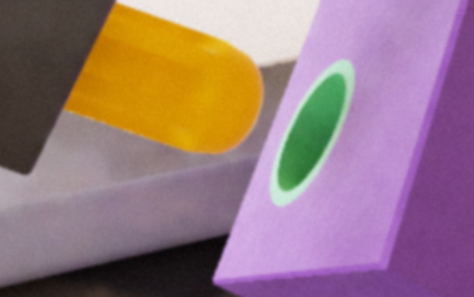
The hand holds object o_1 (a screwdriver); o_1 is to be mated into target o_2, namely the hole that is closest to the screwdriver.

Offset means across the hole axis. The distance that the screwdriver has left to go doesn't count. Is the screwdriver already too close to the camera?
Yes

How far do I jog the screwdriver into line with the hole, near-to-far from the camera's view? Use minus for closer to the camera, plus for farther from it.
+12 mm

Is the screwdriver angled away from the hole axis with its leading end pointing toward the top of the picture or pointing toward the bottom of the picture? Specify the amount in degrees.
Up, 8°

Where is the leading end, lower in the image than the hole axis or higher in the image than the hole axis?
Lower

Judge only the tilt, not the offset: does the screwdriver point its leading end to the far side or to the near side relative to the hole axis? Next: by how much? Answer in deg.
Far side, 2°
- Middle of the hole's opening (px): (310, 131)
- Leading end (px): (252, 111)
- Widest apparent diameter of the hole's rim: 130 px
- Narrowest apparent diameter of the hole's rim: 40 px
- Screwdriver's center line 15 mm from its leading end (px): (135, 71)
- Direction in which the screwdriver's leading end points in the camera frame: [0.91, 0.34, 0.22]
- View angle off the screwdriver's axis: 74°
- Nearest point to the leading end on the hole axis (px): (236, 93)
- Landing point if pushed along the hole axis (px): (333, 153)
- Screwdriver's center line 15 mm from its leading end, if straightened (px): (141, 54)
